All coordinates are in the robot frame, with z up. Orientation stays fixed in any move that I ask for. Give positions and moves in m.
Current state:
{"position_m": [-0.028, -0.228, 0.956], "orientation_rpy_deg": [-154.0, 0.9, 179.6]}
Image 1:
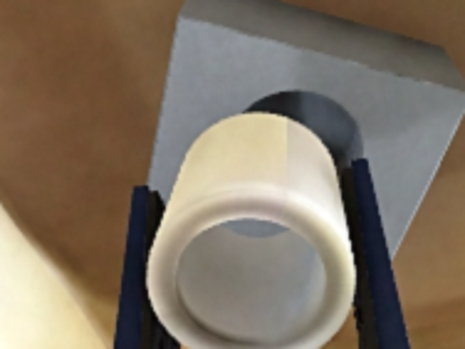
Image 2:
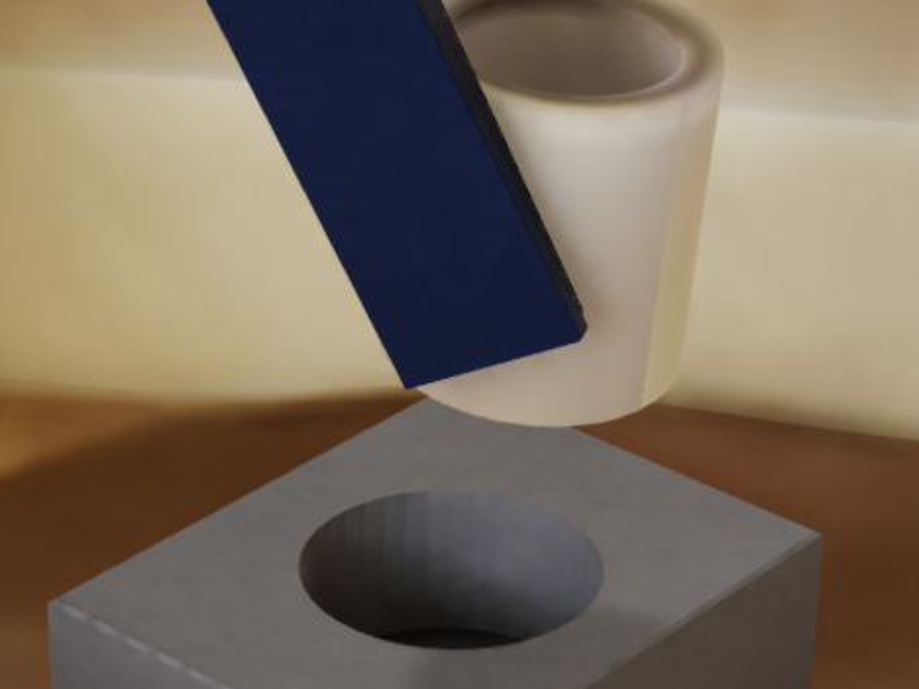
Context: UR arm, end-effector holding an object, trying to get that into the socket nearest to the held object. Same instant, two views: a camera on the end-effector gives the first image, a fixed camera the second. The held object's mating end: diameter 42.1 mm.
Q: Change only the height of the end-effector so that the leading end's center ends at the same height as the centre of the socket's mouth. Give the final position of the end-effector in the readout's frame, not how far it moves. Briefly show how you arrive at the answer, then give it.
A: Now at [-0.028, -0.228, 0.956]
Move by [0.000, 0.000, -0.032]
x: -0.028 + 0.000 = -0.028
y: -0.228 + 0.000 = -0.228
z: 0.956 - 0.032 = 0.924
=> [-0.028, -0.228, 0.924]
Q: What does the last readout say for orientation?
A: [-154.0, 0.9, 179.6]
